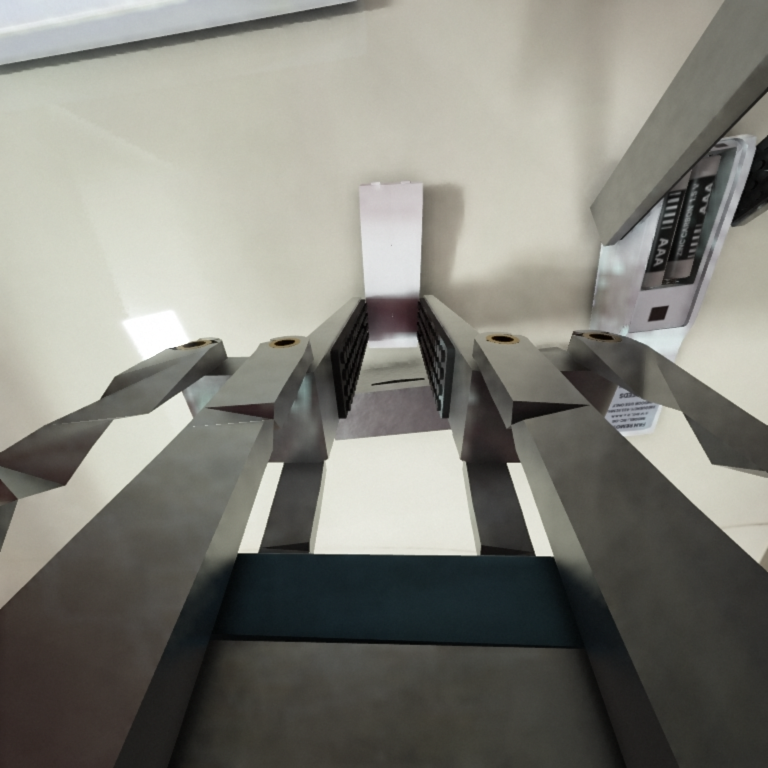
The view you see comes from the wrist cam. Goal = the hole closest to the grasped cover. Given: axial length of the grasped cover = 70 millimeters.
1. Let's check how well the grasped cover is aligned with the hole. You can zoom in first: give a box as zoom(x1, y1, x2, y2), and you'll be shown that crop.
zoom(260, 150, 540, 430)
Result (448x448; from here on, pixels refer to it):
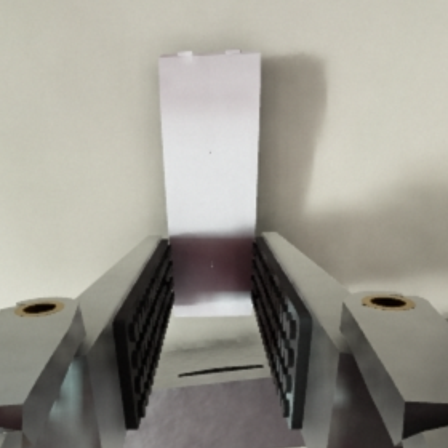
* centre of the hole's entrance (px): (220, 370)
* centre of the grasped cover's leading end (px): (212, 315)
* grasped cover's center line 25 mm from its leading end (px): (211, 236)
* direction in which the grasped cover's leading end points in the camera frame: [0.03, 0.88, 0.48]
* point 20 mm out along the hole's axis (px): (212, 305)
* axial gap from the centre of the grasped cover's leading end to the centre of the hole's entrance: 14 mm
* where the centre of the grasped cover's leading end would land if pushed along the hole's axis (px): (217, 354)
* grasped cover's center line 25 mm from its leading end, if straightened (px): (202, 235)
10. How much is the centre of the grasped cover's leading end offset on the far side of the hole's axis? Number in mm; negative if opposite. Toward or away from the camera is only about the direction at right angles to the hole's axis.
15
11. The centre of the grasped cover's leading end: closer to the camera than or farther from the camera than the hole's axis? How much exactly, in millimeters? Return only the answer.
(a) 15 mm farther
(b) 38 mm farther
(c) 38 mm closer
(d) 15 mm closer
a
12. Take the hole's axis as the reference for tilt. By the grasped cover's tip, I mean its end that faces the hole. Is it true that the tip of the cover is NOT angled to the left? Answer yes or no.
no
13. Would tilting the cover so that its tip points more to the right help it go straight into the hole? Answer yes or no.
yes
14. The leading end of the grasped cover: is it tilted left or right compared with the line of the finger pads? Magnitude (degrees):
0°
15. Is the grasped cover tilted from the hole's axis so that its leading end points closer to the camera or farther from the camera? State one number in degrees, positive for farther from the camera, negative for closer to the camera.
8
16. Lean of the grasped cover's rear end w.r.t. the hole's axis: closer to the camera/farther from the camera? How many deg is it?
8° closer
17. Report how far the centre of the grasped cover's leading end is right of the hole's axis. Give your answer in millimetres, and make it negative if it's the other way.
0
